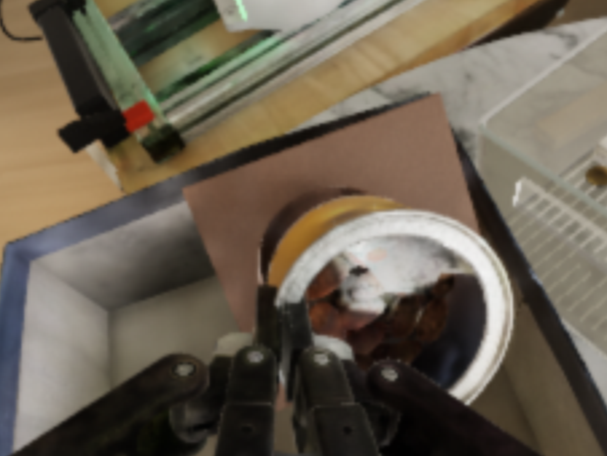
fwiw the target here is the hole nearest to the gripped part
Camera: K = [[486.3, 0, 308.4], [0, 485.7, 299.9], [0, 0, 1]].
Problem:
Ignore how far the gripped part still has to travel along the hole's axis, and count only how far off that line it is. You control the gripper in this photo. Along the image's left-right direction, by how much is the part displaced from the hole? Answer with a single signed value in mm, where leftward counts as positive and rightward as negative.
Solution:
-5.1 mm

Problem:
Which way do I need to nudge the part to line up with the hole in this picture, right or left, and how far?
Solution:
Left, 5.1 mm

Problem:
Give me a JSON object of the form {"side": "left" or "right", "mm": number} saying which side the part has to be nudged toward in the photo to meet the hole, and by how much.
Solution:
{"side": "left", "mm": 5.1}

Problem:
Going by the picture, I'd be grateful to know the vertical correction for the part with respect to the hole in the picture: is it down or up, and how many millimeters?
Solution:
Up, 3.8 mm

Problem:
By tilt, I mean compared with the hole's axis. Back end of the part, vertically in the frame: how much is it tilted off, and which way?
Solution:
6°, down

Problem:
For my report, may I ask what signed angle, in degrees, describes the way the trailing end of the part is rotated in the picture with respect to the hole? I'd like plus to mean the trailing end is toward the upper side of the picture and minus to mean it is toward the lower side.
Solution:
-6°

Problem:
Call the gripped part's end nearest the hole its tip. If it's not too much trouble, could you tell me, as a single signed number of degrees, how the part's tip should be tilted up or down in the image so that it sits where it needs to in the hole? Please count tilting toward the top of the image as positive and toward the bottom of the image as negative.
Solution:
-6°

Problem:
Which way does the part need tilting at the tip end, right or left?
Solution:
Right
